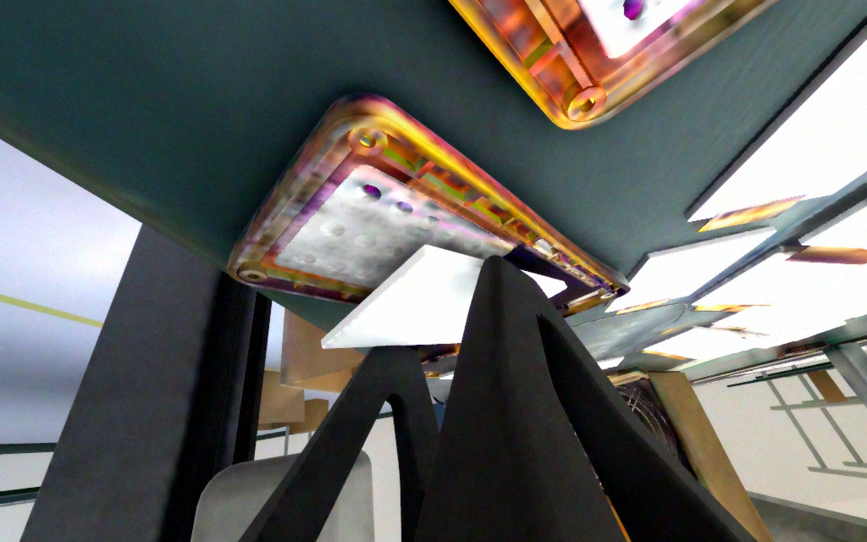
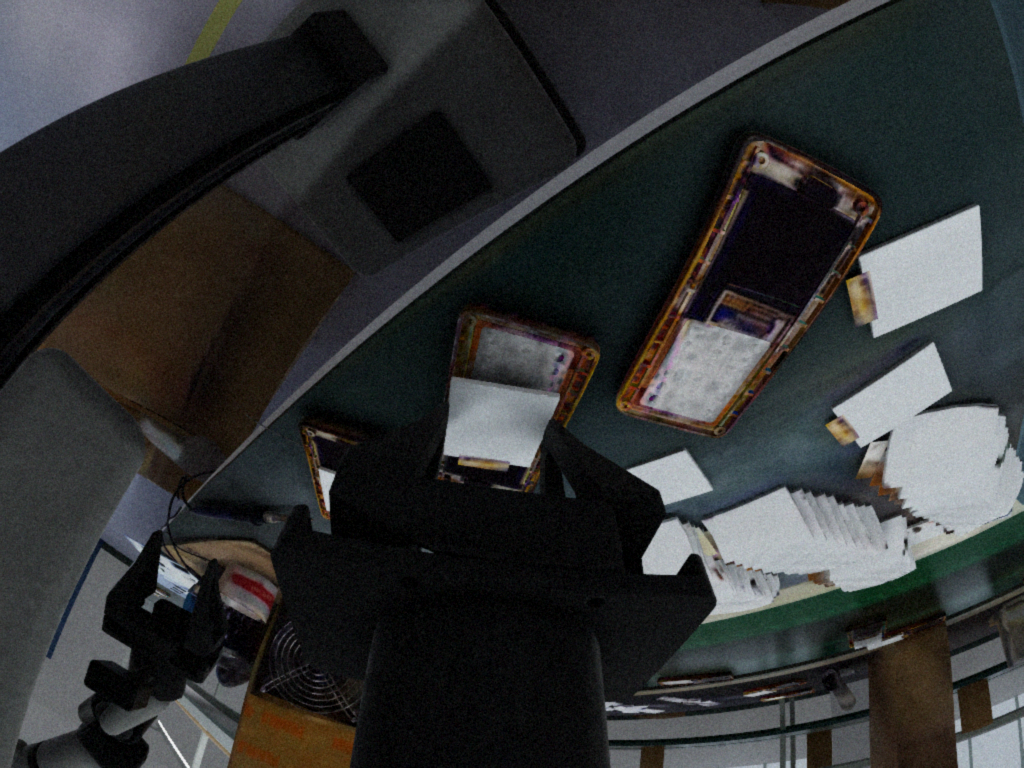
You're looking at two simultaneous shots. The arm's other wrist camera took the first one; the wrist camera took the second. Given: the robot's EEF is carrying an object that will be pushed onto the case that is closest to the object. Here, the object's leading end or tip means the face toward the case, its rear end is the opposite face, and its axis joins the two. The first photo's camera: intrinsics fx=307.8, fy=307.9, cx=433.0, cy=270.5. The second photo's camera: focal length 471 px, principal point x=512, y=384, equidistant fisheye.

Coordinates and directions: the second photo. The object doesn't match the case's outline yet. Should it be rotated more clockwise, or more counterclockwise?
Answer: It should be rotated more clockwise.
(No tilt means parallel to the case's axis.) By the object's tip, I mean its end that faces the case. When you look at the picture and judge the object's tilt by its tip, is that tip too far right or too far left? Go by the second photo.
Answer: The tip is too far left.
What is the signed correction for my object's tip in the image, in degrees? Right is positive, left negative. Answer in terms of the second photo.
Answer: 5.5°
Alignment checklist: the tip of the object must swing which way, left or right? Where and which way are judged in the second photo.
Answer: right
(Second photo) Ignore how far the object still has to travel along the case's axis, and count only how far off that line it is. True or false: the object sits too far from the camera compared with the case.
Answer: False
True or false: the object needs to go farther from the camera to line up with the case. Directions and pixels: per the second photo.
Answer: True
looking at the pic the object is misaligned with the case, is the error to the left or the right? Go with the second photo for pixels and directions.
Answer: to the left
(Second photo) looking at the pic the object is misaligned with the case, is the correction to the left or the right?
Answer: to the right
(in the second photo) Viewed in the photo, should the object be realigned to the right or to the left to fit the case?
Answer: Right
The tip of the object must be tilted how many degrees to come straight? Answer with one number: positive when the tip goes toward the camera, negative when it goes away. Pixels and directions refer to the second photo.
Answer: -6.5°
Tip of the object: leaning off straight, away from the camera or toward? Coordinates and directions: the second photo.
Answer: Toward
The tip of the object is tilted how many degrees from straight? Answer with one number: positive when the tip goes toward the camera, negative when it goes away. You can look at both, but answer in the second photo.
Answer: +6.5°
